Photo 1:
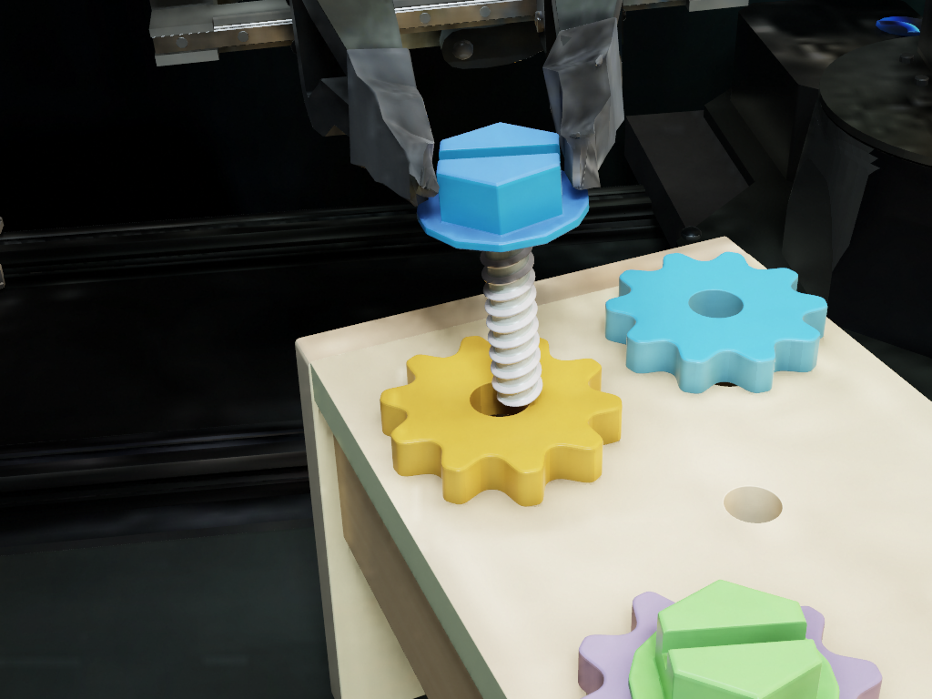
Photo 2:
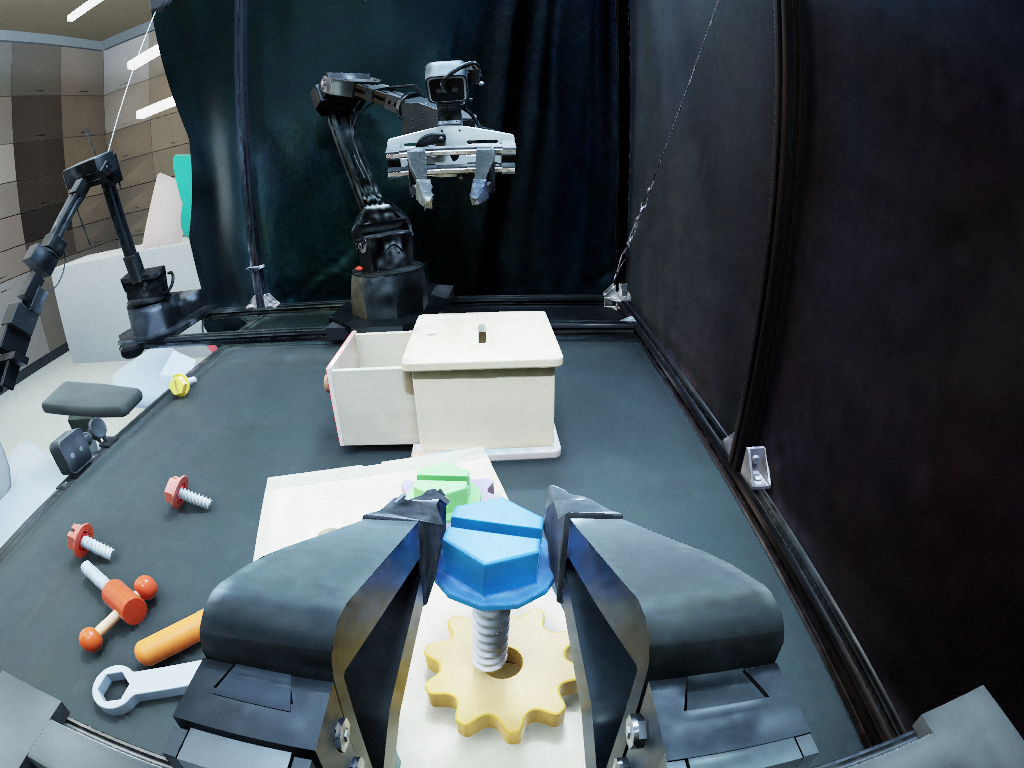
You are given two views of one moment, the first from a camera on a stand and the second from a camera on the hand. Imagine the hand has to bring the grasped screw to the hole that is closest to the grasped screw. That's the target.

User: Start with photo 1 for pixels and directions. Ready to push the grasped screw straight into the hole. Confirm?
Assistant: No. Swing the grasped screw's tail end 3° to the right, pivoting on its bottom. Shift the grasped screw 4 mm to the left. Then guide it straight in.
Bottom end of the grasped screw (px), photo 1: (518, 394)
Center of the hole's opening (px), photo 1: (500, 398)
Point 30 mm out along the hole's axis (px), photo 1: (497, 281)
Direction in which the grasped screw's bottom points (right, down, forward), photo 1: [0.09, 0.82, 0.57]
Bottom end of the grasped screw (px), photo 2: (489, 660)
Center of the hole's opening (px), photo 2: (502, 662)
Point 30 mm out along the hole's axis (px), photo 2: (499, 606)
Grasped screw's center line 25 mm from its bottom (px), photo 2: (491, 612)
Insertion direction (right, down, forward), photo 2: [0.01, 0.91, 0.42]
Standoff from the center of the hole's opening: 1 mm
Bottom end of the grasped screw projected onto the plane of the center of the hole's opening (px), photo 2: (489, 661)
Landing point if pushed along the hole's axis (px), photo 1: (518, 397)
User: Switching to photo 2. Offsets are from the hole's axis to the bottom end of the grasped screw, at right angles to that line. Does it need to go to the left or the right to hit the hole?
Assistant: right
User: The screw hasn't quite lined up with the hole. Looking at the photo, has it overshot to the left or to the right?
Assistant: It has overshot to the left.
